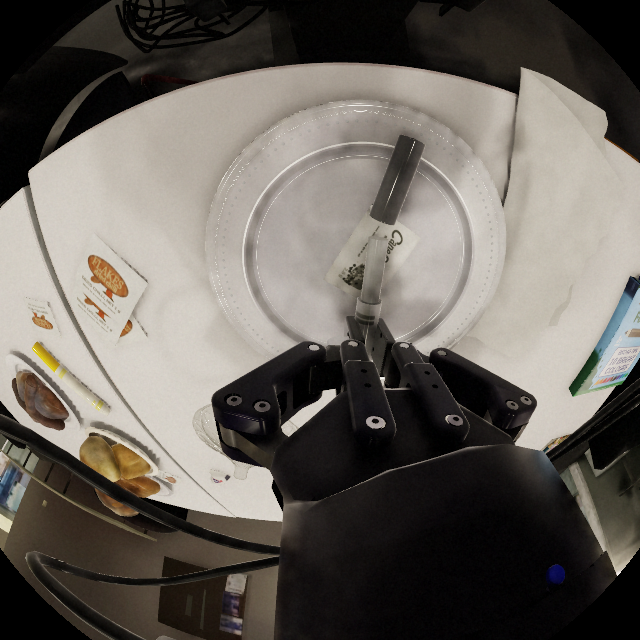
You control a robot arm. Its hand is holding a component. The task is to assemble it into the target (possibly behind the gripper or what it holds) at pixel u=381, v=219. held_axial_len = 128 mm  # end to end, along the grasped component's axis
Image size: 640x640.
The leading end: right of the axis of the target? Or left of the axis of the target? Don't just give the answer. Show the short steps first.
Leading end at (378, 238), target at (381, 219)
Gap along the axis ≈ 10.0 mm
Pushed straight in, it lands at (385, 221)
Its miss has a component of 3.7 px right
Scale that way ≈ 1.92 px/mm
Offset = 3.7 / 1.92 = 1.9 mm
=> Right

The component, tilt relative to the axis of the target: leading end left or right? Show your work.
Leading end at (378, 238)
50 mm back along its center line: (366, 320)
If it were straight, that would be at (348, 311)
The difference has a component of 20.0 px right
At about 1.64 px/mm, that's 20.0 / 1.64 = 12.2 mm
Its tail end leans asin(12.2 / 50) = 14° that way, so its leading end points left
=> Left

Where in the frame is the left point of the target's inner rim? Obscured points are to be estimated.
(369, 214)

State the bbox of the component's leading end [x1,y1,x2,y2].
[368, 236, 388, 240]

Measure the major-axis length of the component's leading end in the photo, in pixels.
20 px

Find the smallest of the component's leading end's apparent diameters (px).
3 px

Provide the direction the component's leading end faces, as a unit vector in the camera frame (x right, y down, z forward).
[0.06, -0.88, -0.48]
